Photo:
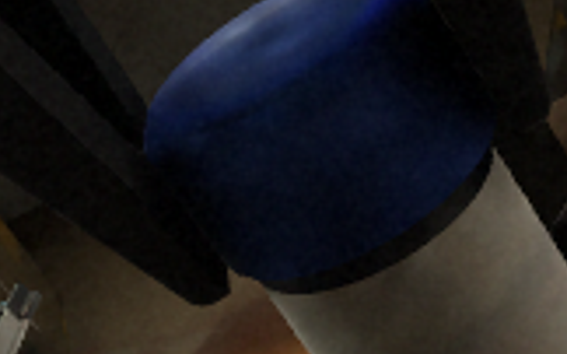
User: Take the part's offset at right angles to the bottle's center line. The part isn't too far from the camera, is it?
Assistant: Yes, it is.

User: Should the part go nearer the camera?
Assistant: Yes
